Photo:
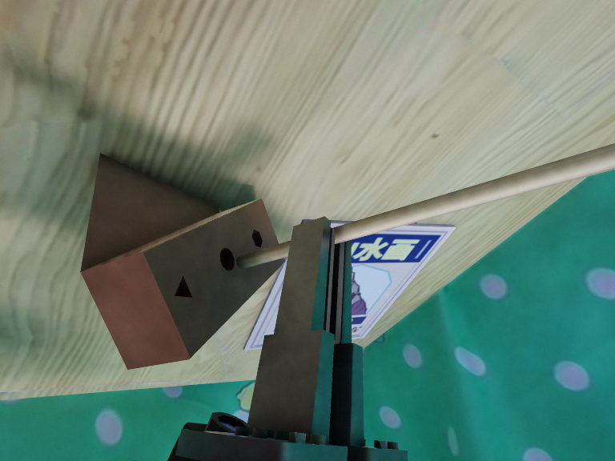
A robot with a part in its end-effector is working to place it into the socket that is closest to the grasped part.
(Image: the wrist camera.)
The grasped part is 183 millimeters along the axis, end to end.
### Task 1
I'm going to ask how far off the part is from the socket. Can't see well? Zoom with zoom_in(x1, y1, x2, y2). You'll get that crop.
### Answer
zoom_in(190, 200, 310, 320)
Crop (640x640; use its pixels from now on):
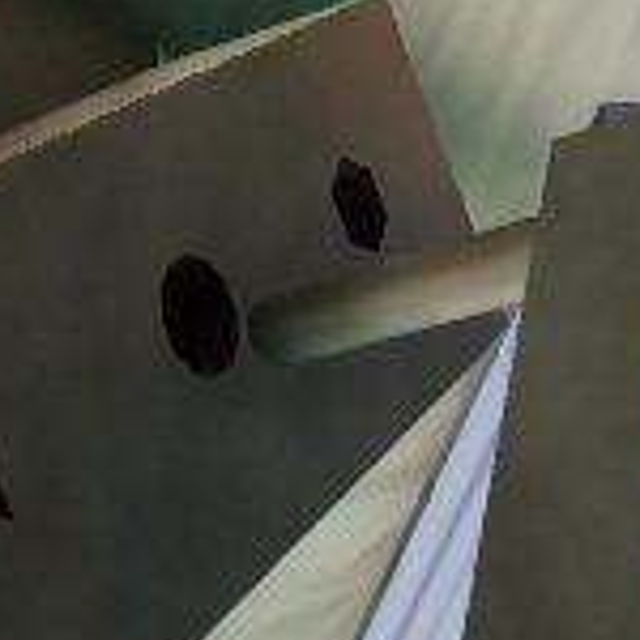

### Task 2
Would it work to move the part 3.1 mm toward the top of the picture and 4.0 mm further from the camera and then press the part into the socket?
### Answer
No. That move goes the wrong way. Swing the part's tail end 13 degrees further from the camera, pivoting on its leading end. Move the part 3.1 mm toward the top of the picture and 4.0 mm nearer to the camera. Then push it straight in.
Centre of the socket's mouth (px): [200, 315]
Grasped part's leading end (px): [268, 333]
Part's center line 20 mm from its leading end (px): [433, 286]
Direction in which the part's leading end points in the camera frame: [-0.79, 0.25, 0.56]
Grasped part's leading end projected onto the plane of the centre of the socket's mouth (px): [234, 342]
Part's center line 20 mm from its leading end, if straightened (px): [463, 279]
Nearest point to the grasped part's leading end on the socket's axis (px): [235, 306]
